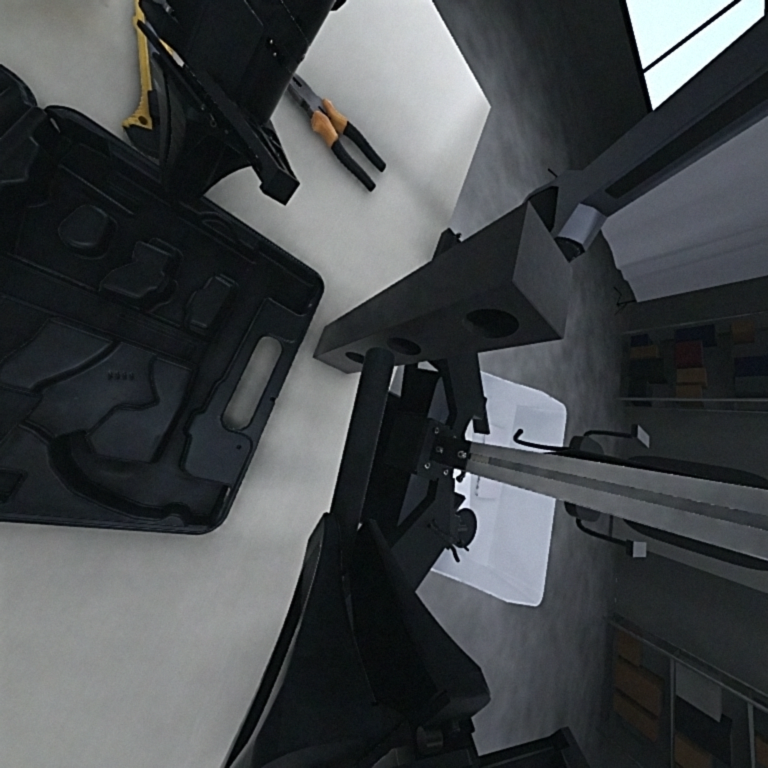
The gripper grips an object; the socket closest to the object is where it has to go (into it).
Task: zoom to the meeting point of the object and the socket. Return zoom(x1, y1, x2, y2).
zoom(310, 300, 470, 460)
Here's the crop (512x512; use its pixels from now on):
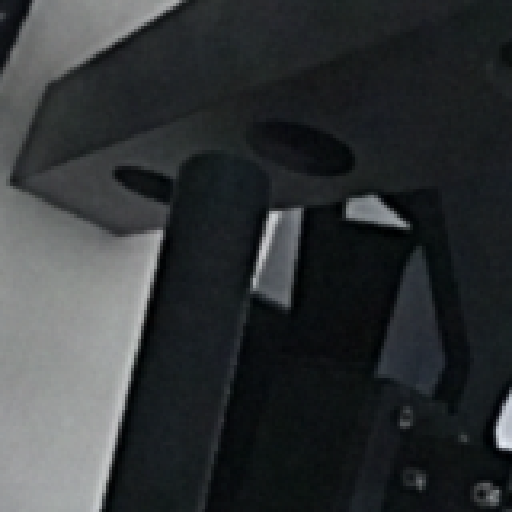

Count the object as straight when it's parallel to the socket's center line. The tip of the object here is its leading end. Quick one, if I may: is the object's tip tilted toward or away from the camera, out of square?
Away

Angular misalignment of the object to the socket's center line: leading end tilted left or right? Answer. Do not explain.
left

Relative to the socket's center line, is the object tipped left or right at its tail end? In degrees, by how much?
right, 5°

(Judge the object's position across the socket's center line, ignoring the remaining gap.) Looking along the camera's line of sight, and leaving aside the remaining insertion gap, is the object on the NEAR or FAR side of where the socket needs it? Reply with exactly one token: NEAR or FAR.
NEAR

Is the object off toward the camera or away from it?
toward

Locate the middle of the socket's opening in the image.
[299, 150]

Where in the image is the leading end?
[226, 176]

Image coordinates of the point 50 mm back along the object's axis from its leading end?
[180, 378]

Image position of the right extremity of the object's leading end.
[273, 187]

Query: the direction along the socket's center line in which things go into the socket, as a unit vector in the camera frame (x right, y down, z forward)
[0.29, -0.92, 0.24]

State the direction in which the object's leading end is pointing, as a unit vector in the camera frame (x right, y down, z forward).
[0.18, -0.86, 0.47]

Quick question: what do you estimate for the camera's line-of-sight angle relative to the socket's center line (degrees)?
67°

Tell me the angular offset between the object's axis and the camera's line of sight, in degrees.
56°

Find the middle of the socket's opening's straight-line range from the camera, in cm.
19.2 cm

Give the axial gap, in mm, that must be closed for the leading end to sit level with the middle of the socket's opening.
13 mm

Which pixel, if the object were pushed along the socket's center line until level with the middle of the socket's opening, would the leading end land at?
[243, 126]

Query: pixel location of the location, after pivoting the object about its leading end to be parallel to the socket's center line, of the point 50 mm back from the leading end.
[157, 386]

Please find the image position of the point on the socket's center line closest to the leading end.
[284, 199]
